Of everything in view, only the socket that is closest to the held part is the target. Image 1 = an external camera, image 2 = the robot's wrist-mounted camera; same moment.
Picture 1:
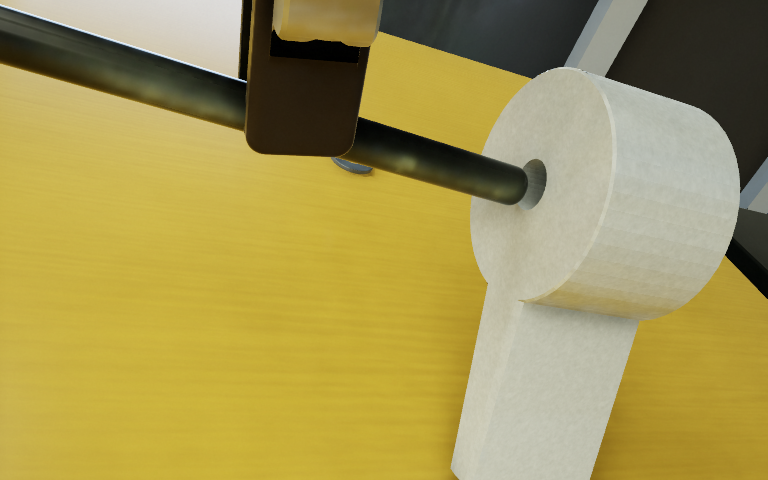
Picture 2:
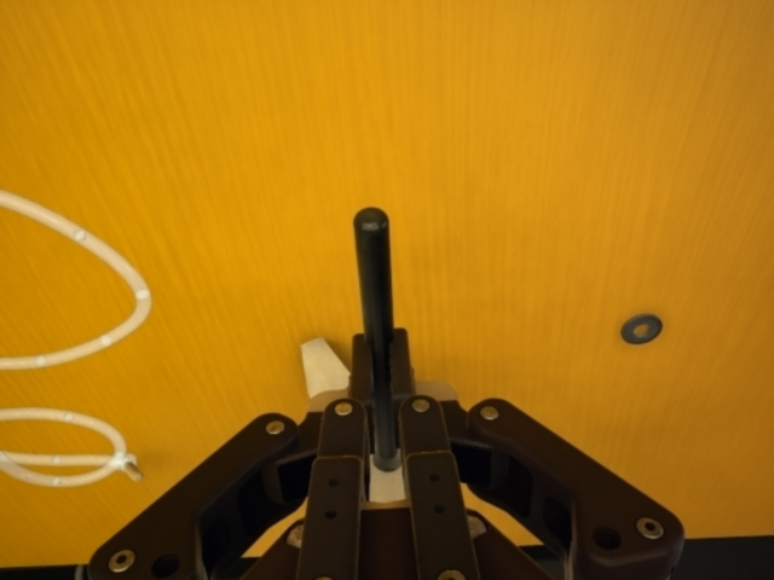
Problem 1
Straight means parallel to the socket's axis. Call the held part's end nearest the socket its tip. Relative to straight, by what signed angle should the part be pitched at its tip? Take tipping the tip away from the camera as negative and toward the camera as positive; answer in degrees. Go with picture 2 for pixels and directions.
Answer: +4°
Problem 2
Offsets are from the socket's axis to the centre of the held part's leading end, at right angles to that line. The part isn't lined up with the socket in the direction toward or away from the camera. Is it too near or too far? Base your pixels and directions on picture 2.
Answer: Too far
